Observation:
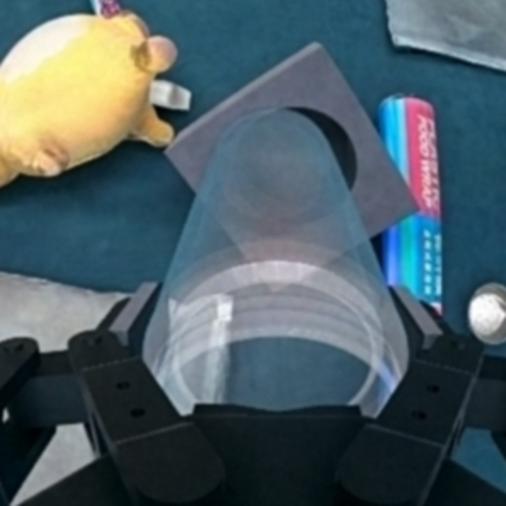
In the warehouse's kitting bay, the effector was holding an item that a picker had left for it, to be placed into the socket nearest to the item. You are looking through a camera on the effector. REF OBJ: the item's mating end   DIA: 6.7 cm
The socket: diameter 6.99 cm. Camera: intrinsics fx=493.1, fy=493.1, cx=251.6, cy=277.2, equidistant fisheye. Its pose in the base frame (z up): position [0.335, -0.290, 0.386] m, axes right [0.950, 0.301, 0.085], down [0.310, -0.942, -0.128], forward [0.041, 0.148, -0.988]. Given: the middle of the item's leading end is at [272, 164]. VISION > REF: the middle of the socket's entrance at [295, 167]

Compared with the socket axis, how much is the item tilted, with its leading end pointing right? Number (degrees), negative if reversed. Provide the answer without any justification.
-1
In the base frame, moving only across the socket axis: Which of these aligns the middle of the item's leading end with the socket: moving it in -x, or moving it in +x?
+x
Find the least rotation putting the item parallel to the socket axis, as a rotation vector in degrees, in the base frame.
[-1, -1, 0]
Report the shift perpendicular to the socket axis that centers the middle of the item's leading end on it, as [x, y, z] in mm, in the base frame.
[13.3, 1.6, 0.0]
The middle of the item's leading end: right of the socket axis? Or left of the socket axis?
left
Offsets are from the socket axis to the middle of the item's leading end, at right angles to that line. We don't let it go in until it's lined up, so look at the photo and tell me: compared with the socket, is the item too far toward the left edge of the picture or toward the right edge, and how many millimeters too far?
Toward the left edge, 13 mm
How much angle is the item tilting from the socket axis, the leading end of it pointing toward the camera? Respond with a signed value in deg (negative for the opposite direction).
1
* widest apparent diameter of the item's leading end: 119 px
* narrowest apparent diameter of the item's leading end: 112 px
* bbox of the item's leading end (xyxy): [213, 106, 331, 218]
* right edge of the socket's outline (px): [357, 165]
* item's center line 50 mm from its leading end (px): [273, 197]
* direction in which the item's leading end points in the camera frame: [0.03, -0.51, 0.86]
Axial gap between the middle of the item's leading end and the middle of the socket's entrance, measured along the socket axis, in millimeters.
Can't tell exactly from this far: probably 0 to 24 mm. A closer look would settle it.
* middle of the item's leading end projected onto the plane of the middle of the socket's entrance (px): [272, 162]
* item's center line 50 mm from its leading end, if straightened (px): [272, 195]
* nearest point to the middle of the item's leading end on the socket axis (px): [296, 169]
